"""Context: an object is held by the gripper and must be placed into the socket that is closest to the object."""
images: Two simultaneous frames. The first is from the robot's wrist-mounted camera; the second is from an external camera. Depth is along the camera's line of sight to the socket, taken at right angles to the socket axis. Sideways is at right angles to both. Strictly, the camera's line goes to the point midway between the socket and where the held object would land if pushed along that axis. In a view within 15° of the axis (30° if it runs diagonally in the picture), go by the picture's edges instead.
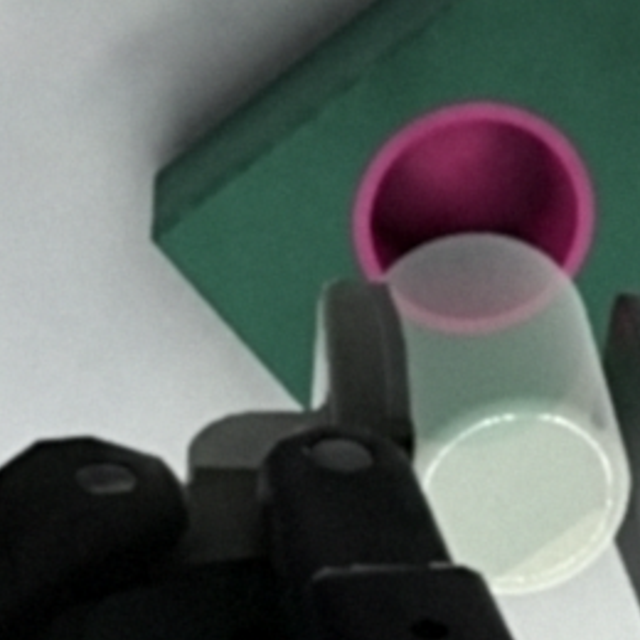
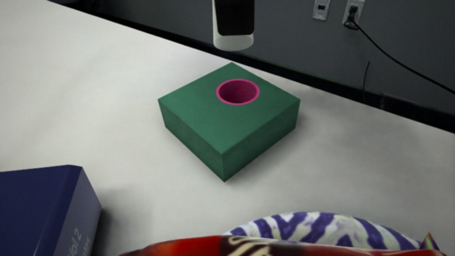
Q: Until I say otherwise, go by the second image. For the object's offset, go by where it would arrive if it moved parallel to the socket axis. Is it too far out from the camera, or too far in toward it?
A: Too far out from the camera, 6.4 mm.
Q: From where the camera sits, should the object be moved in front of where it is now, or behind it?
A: in front
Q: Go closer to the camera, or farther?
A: Closer.
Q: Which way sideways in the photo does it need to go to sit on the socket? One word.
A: right
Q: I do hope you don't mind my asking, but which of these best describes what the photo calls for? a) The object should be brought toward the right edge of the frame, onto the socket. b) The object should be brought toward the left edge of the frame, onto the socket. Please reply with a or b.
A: a
